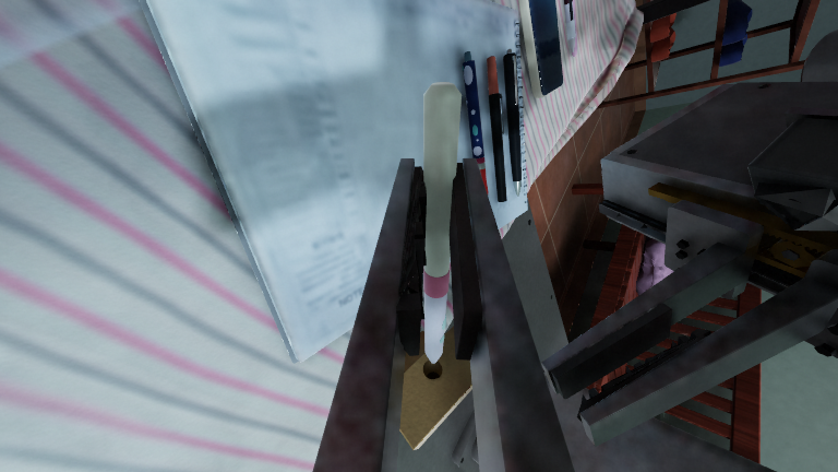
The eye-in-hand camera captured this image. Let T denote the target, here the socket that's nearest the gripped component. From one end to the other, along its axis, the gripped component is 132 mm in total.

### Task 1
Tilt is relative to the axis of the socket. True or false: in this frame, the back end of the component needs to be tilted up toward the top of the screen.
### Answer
False

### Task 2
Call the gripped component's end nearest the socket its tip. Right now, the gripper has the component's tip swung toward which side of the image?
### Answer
Left
